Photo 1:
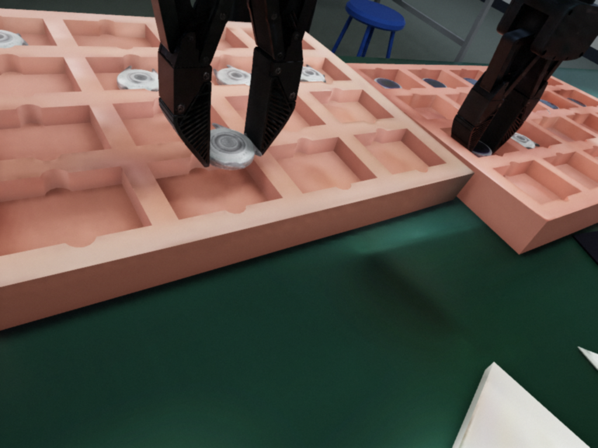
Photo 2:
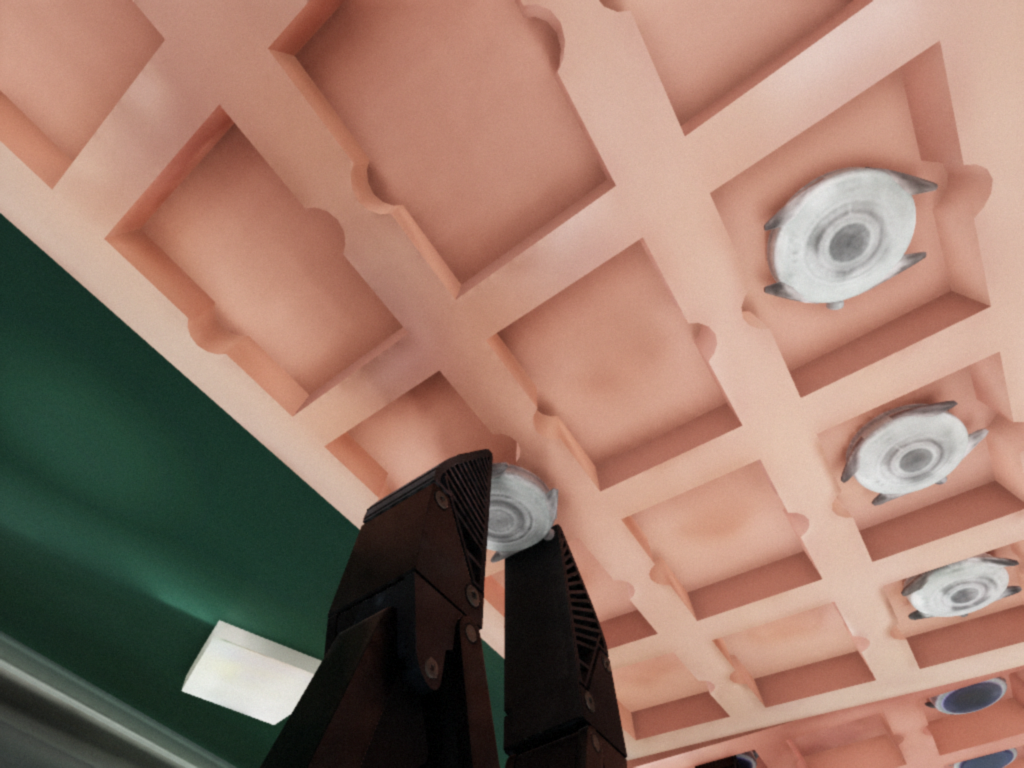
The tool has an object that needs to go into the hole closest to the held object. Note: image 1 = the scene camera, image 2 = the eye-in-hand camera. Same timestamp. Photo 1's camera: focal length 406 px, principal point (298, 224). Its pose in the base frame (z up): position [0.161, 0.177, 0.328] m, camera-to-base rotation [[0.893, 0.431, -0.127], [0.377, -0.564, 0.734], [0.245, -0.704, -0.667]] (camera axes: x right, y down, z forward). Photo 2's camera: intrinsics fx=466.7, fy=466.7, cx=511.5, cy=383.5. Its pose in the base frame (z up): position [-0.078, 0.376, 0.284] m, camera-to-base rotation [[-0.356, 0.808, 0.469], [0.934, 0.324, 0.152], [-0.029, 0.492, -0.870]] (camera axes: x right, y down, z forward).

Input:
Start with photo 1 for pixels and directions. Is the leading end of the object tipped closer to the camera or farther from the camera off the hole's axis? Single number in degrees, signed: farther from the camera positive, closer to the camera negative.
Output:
4

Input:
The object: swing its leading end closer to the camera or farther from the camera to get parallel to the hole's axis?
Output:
closer

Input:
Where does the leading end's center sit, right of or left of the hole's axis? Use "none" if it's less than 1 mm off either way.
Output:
right

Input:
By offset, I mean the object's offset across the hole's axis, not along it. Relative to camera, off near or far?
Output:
Far

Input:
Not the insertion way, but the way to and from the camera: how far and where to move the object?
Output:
24 mm closer to the camera
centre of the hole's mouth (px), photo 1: (215, 181)
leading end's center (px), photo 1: (226, 153)
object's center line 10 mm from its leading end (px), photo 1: (228, 142)
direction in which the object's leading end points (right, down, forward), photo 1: [-0.26, 0.65, 0.72]
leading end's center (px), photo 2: (501, 500)
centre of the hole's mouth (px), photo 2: (444, 478)
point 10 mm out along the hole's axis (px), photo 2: (440, 495)
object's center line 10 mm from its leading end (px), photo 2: (498, 519)
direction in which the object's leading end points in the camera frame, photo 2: [0.10, -0.51, 0.86]
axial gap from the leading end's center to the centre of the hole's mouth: 10 mm
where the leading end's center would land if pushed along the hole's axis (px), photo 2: (502, 484)
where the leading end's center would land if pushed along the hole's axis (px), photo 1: (225, 163)
